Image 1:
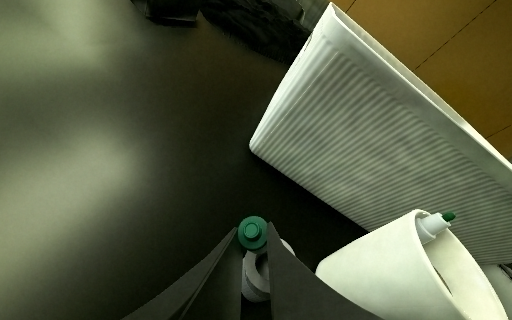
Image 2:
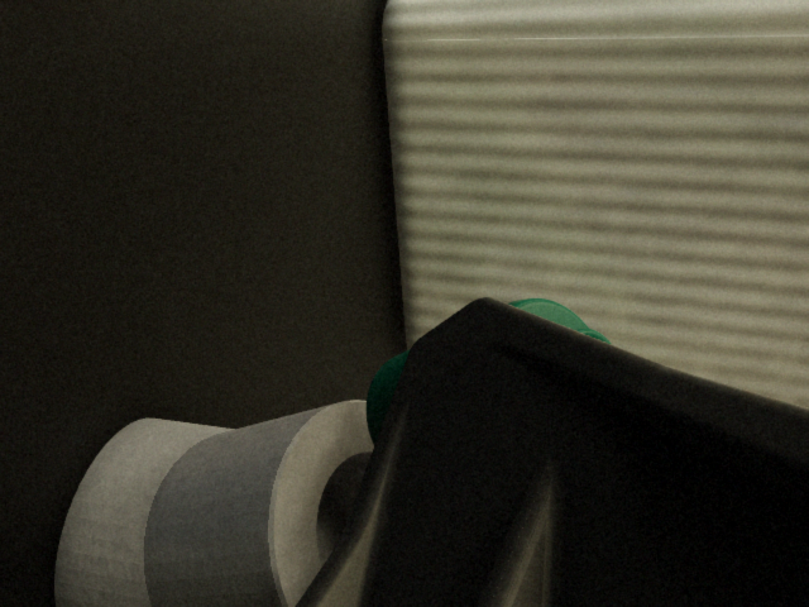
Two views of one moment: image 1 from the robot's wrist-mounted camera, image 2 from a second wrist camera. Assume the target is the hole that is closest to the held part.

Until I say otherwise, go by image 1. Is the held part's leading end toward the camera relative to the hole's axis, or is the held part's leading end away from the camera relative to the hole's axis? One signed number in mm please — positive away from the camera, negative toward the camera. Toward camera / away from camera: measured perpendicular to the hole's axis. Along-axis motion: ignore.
9
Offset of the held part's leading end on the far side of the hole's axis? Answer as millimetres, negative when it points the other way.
9
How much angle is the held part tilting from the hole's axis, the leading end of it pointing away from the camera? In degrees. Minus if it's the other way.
8.9
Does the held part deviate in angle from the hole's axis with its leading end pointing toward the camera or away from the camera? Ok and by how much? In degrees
away, 8.9°
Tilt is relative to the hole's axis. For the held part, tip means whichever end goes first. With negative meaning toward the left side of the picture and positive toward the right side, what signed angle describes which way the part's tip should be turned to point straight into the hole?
-8.8°
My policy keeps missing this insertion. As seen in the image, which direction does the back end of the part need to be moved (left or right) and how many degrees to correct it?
Right, 8.8 degrees
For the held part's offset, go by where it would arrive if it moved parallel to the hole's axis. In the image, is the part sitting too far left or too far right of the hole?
Left
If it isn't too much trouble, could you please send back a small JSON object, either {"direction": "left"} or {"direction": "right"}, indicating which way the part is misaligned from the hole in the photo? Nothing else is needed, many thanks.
{"direction": "left"}
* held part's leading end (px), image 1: (258, 240)
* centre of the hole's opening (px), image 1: (270, 262)
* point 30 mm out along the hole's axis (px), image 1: (275, 247)
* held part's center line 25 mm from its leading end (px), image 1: (252, 231)
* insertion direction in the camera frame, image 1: [-0.02, 0.65, 0.76]
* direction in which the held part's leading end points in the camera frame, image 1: [0.16, 0.55, 0.82]
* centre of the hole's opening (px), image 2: (376, 534)
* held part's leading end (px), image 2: (419, 418)
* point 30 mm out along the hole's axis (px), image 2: (572, 510)
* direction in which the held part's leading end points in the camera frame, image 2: [-0.59, 0.28, 0.76]
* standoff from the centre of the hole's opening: 10 mm
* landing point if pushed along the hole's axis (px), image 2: (360, 431)
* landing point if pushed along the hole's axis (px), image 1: (258, 245)
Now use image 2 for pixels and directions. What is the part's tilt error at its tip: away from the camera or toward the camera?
The tip is off by 12.4° away from the camera.
